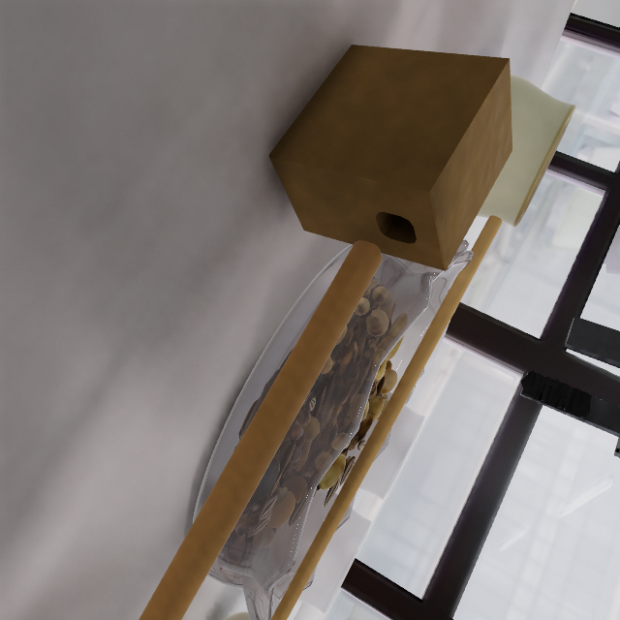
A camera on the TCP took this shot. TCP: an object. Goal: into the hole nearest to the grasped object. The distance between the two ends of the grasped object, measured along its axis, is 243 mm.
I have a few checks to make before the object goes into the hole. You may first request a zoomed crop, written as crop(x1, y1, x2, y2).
crop(310, 180, 500, 370)
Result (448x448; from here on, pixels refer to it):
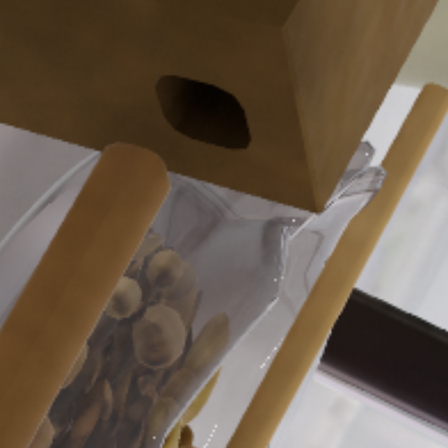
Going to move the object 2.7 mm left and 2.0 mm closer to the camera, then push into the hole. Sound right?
No. That move goes the wrong way. Swing the object's back end 2° left, pivoting on its leading end. Shift the object 2.7 mm right and 2.0 mm closer to the camera. Then slide it straight in.
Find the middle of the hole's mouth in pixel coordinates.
(202, 113)
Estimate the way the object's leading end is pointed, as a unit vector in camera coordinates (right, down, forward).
[0.48, -0.82, 0.31]
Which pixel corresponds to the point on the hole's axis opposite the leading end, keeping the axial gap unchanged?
(169, 167)
